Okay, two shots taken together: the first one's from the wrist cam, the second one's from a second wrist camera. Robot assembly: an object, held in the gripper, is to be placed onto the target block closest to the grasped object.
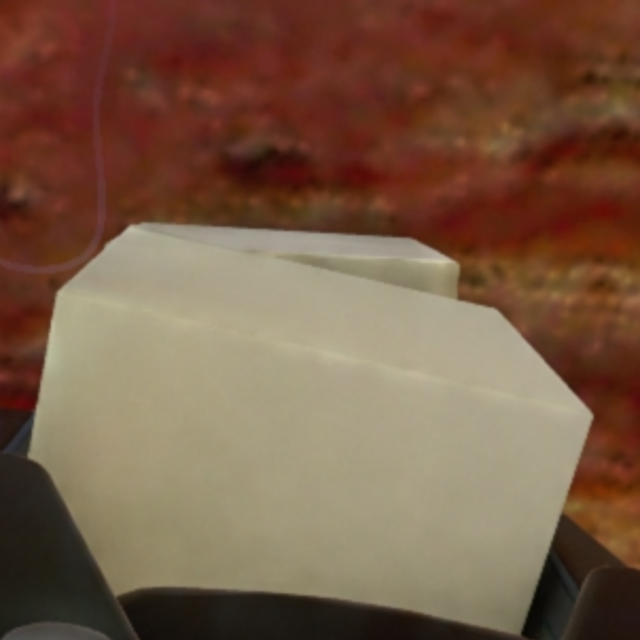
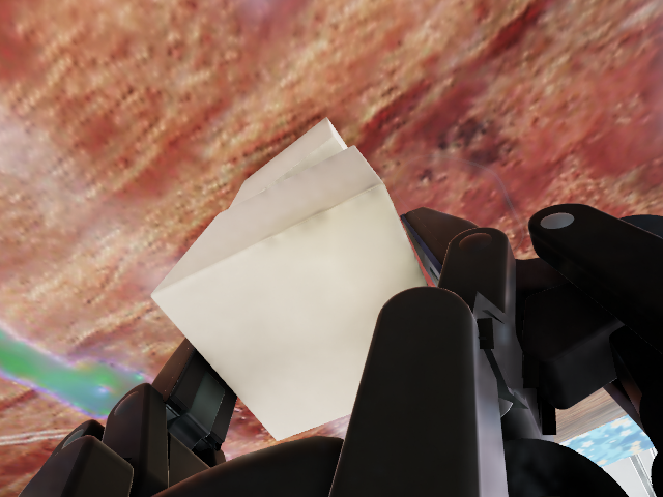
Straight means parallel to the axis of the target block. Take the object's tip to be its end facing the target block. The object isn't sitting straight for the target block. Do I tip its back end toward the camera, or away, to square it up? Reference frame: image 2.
Away

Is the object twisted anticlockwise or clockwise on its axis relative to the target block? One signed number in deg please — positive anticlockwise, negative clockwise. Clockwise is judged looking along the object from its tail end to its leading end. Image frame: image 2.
-10

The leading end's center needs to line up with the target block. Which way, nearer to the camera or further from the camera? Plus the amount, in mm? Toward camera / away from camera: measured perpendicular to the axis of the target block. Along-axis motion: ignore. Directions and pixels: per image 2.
further, 0.1 mm

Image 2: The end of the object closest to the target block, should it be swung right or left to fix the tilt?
It should be swung left.

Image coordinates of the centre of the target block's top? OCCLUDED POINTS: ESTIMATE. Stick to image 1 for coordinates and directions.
(272, 427)

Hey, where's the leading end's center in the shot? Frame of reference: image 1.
(274, 440)

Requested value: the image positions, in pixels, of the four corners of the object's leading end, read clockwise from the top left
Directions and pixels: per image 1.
(130, 222), (499, 309), (402, 635), (64, 563)

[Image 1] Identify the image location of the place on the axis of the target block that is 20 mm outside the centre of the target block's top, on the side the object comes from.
(273, 457)

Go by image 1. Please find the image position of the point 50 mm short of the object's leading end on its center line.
(271, 565)

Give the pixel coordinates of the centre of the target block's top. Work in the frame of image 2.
(318, 234)

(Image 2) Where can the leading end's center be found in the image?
(319, 243)

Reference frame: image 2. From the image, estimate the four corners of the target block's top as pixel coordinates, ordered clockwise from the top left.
(218, 222), (334, 134), (411, 246), (307, 310)

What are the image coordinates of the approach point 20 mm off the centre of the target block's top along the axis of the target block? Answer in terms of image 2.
(320, 257)

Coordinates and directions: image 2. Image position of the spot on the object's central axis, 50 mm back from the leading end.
(318, 315)

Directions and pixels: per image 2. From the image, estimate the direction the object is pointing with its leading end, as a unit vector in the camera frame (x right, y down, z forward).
[-0.03, -0.42, 0.91]

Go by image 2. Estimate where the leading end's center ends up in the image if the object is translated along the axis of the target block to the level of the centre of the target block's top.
(318, 234)

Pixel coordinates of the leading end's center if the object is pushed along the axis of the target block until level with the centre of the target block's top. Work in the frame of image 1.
(273, 428)

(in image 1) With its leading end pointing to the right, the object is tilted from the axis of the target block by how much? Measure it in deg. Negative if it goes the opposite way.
1
